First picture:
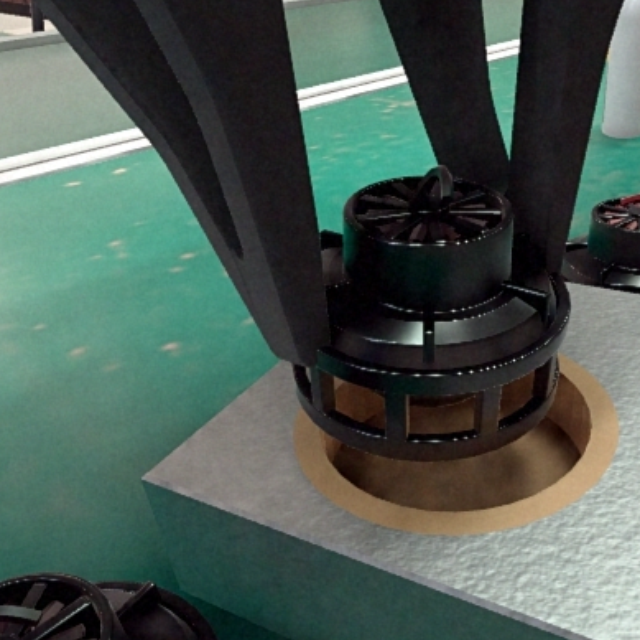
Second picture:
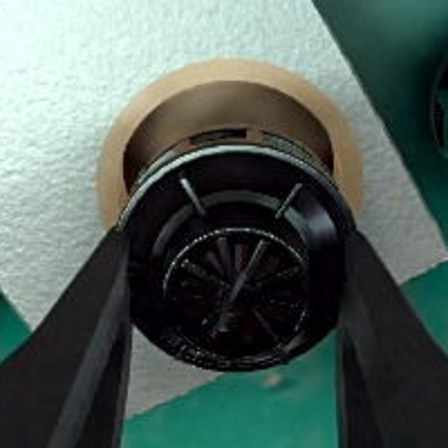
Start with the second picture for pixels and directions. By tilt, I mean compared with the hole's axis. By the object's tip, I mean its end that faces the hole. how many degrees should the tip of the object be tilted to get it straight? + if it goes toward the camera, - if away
+5°
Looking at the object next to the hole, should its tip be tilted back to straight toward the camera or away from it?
Its tip should be tilted back toward the camera.
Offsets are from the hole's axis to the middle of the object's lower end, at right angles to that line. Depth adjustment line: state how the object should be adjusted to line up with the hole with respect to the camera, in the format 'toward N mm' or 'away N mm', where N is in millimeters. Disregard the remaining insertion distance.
toward 6.1 mm
